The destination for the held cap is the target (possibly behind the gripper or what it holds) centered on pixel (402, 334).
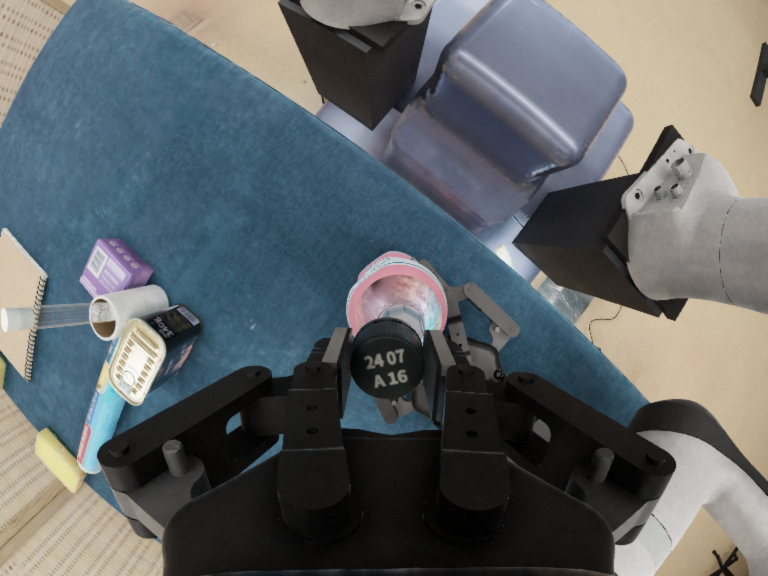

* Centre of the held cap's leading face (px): (387, 349)
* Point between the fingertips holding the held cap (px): (387, 356)
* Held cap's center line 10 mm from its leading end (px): (387, 359)
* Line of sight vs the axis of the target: 16°
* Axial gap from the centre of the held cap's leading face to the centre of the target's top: 24 mm
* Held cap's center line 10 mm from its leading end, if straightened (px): (387, 357)
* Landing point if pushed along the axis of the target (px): (386, 335)
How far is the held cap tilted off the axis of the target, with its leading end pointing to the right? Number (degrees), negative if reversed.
+2
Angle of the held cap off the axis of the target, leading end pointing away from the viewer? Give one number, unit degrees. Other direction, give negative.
-6
